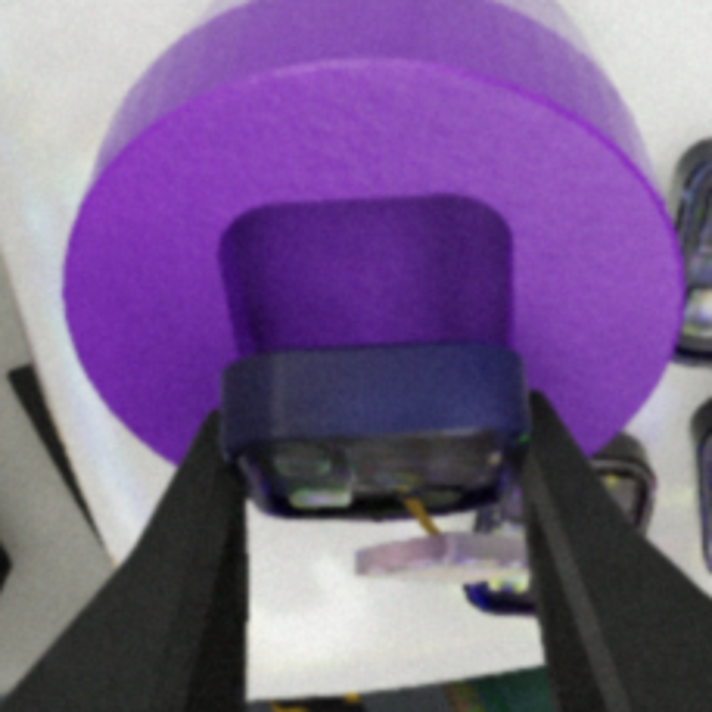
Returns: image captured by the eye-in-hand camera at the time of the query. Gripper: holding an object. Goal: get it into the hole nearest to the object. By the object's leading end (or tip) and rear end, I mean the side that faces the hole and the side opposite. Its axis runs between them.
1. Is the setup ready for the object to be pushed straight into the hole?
No. Swing the object's rear end 3° left and 26° toward the camera, pivoting on its leading end. Then slide it straight in.
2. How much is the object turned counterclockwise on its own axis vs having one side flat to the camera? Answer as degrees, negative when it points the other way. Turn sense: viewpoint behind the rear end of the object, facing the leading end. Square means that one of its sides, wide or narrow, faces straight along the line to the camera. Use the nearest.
1
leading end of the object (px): (376, 399)
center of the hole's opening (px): (373, 334)
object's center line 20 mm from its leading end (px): (384, 534)
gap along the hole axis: 13.5 mm
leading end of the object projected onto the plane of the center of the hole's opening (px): (376, 335)
